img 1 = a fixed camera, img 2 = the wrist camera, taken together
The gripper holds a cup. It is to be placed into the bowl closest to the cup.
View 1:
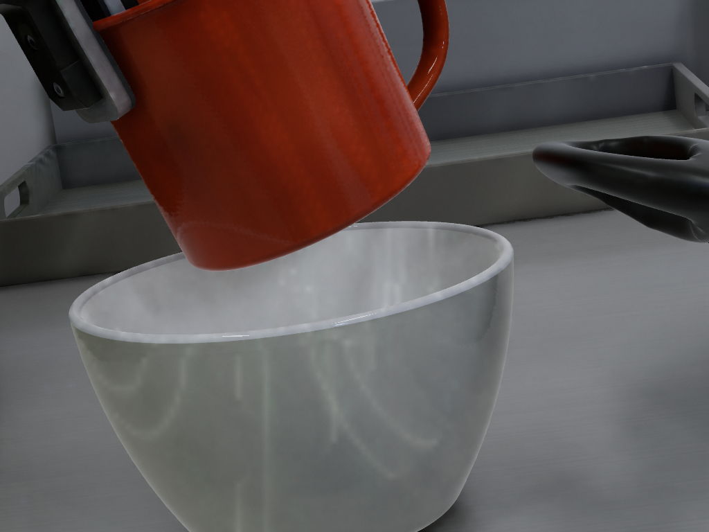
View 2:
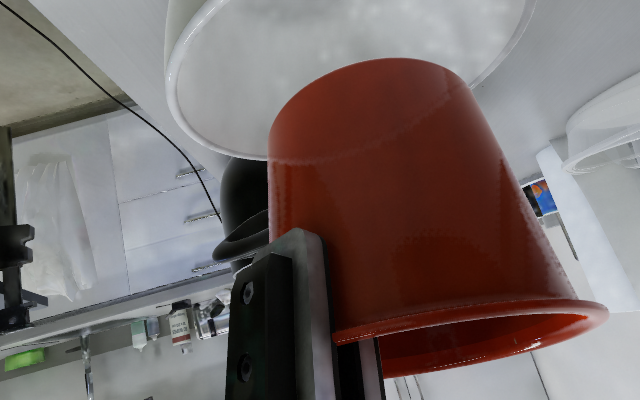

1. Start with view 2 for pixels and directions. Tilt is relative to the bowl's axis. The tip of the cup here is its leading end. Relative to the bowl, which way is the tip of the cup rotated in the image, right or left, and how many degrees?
Right, 3 degrees
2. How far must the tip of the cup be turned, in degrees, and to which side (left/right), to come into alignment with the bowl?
3 degrees, left
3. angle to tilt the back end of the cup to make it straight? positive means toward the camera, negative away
-18°
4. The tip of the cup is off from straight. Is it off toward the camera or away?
away
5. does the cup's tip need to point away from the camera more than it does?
no
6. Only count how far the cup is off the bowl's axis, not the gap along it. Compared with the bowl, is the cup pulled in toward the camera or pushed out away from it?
Pushed out
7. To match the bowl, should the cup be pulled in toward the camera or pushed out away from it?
Pulled in
